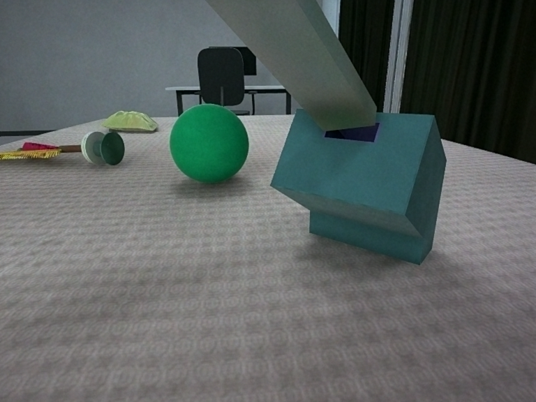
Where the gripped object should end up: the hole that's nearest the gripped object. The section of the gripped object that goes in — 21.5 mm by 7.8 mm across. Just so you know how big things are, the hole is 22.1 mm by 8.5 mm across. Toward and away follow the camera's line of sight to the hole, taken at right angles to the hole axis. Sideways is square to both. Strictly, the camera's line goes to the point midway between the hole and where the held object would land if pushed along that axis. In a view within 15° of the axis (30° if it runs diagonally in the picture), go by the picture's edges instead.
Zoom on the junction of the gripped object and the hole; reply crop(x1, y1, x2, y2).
crop(240, 0, 450, 210)
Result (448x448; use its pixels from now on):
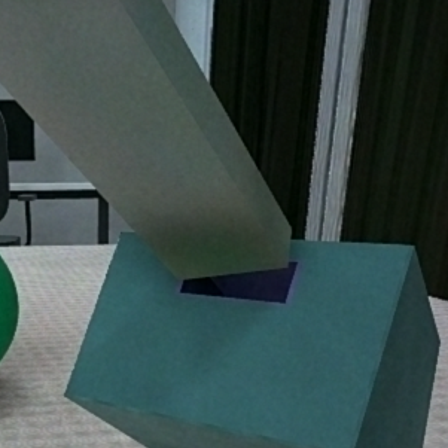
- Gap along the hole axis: 4.5 mm
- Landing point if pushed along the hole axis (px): (240, 266)
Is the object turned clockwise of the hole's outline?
No.
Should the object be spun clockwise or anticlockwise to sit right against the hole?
clockwise
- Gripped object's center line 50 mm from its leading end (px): (105, 80)
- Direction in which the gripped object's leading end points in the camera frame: [0.53, 0.28, 0.80]
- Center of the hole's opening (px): (236, 277)
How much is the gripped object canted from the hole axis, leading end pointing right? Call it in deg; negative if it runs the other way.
0.6
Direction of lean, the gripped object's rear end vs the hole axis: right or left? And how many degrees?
Left, 0.6 deg
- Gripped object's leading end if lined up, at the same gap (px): (228, 267)
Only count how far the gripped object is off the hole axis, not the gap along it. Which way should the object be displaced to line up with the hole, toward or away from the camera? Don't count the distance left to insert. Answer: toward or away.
toward
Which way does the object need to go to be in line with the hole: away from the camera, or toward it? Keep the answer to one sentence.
It needs to go toward the camera.
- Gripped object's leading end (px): (233, 255)
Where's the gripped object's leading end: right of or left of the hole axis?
Right
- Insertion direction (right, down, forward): [0.53, 0.29, 0.80]
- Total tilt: 0.6 deg
